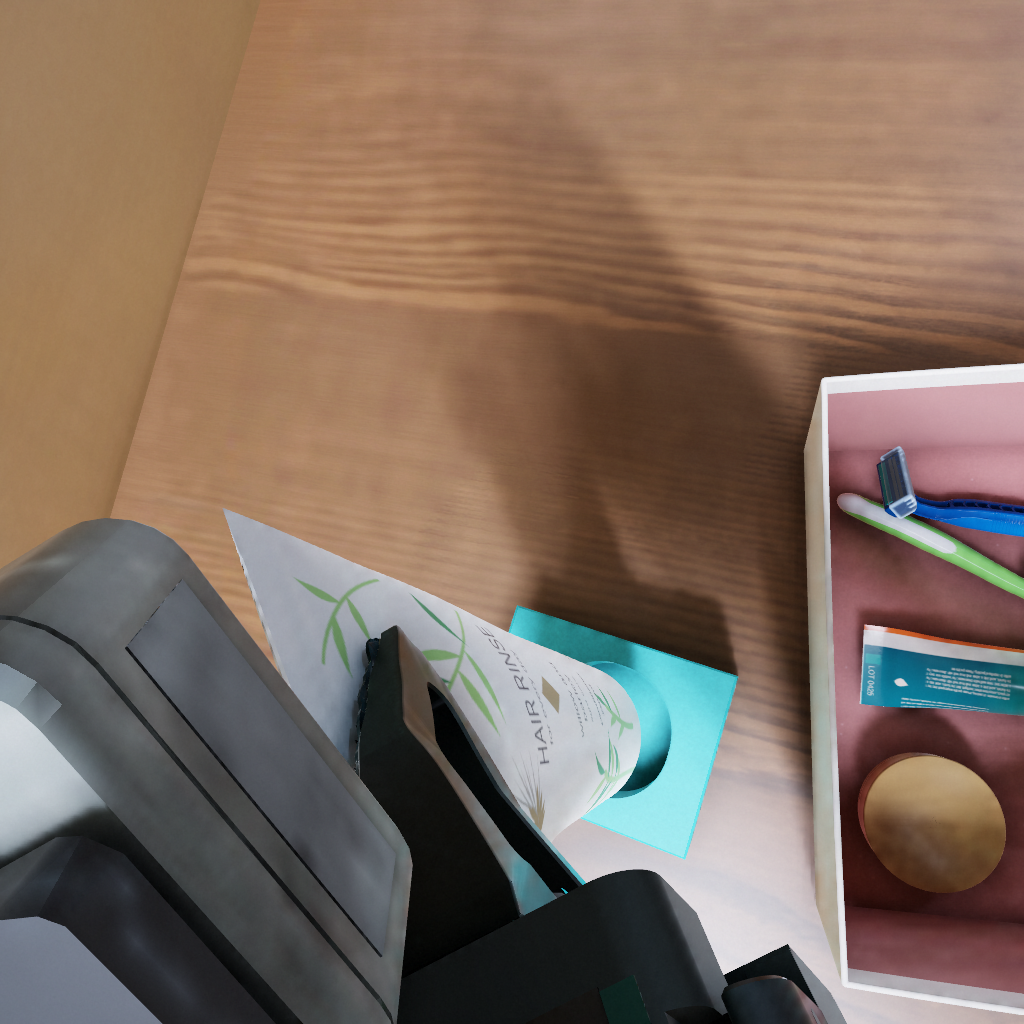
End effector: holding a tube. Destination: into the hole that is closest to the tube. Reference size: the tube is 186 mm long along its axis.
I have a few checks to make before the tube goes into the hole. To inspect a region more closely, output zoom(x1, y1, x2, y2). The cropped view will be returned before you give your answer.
zoom(400, 580, 740, 920)
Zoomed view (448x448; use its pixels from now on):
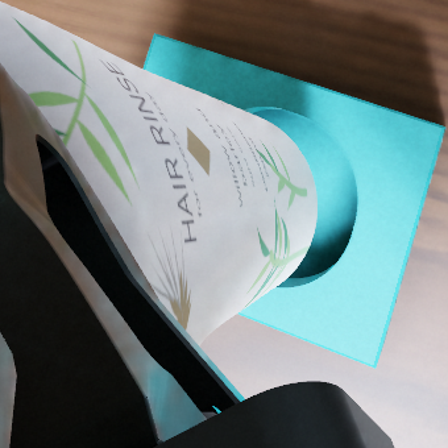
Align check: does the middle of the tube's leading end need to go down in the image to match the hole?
No
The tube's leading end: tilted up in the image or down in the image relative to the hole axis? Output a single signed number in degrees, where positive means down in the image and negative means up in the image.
4
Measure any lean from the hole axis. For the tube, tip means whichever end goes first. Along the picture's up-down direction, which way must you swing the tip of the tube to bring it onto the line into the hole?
Upward
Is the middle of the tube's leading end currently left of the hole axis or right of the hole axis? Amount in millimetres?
Left, 7 mm
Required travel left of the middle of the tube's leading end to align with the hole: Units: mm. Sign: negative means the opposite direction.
-7
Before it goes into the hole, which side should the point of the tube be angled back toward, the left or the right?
It should be angled back toward the left.
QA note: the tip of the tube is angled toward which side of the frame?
Right
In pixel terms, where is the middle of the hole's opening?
(272, 195)
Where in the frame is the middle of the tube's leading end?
(228, 203)
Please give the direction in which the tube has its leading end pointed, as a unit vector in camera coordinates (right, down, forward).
[0.29, 0.26, 0.92]
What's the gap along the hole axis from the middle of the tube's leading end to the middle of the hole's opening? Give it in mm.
Hard to tell when looking along the axis: probably 17 to 53 mm. A look from the side would help.
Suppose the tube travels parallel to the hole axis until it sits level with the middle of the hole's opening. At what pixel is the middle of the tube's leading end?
(249, 197)
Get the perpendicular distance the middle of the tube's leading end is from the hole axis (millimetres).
7 mm
